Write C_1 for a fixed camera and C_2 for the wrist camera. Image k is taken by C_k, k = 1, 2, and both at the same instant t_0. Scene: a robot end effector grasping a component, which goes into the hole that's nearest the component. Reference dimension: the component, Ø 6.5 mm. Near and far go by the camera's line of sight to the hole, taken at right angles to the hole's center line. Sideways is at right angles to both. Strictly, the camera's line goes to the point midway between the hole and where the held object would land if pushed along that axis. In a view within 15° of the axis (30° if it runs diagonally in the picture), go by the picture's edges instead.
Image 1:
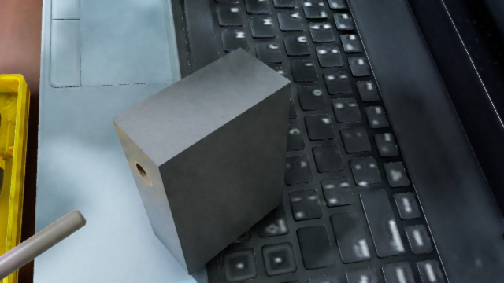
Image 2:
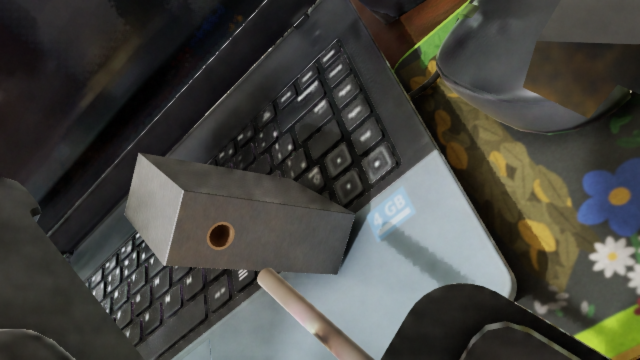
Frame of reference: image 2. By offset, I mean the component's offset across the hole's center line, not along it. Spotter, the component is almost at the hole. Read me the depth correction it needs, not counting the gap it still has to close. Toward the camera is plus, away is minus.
+9 mm
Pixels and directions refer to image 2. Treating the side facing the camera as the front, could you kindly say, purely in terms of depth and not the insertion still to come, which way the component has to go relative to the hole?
Toward the front
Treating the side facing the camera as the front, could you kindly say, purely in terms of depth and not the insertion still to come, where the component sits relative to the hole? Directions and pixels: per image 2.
Behind it
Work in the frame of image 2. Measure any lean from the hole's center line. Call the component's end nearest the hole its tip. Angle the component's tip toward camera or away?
away
